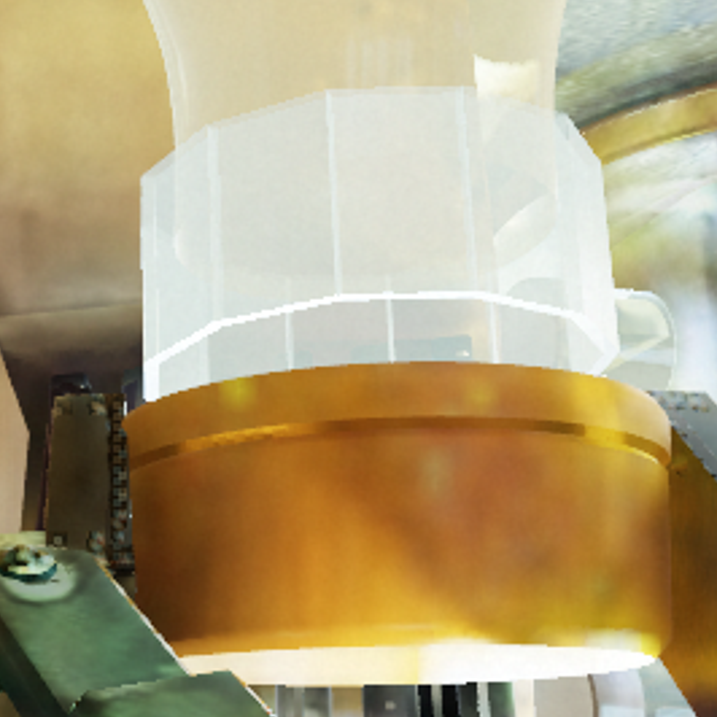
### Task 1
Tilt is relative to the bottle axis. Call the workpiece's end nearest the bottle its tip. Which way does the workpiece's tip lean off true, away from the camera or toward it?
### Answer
Toward
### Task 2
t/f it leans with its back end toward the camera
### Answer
false
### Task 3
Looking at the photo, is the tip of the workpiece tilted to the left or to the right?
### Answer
To the right.
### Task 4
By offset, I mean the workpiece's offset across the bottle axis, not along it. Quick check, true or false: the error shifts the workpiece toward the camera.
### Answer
True
